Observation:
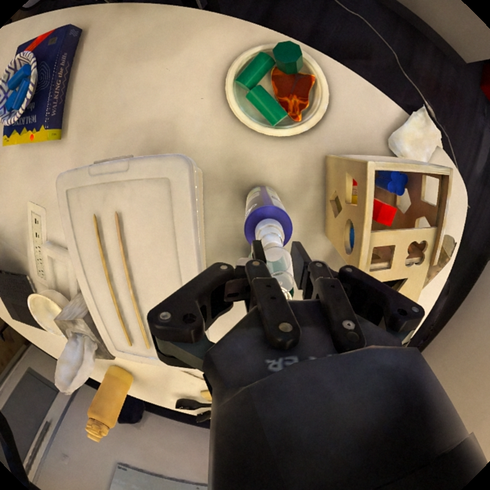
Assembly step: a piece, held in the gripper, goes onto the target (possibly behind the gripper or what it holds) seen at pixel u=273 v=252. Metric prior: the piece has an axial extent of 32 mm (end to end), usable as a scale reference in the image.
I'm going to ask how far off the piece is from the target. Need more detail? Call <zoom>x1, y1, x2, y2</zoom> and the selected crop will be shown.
<zoom>220, 220, 320, 320</zoom>
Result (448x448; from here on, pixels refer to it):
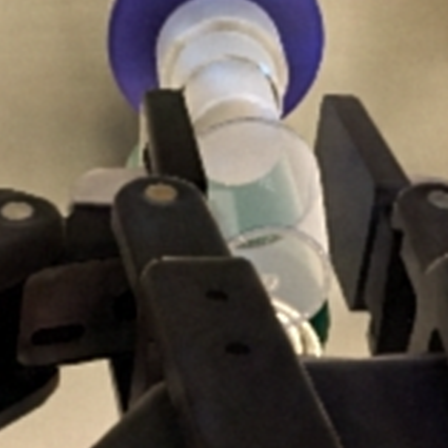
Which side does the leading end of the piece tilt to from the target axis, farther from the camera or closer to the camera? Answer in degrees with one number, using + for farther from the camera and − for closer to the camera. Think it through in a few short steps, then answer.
Leading end at x=245, y=184
30 mm back along its center line: x=268, y=277
If it were straight, that would be at x=264, y=280
The difference has a component of 1.7 px closer to the camera
At about 5.57 px/mm, that's 1.7 / 5.57 = 0.3 mm
Its rear end leans asin(0.3 / 30) = 1° that way, so its leading end points farther from the camera
Final answer: 1
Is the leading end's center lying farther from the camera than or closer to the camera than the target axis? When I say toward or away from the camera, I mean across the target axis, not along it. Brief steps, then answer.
Leading end at x=245, y=184, target at x=236, y=144
Gap along the axis ≈ 10.1 mm
Pushed straight on, it lands at x=240, y=158
Its miss has a component of 14.4 px farther from the camera
Scale that way ≈ 4.91 px/mm
Offset = 14.4 / 4.91 = 2.9 mm
Final answer: farther
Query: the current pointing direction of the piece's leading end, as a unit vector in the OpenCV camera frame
[0.01, -0.40, 0.92]
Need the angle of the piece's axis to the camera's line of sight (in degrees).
28°
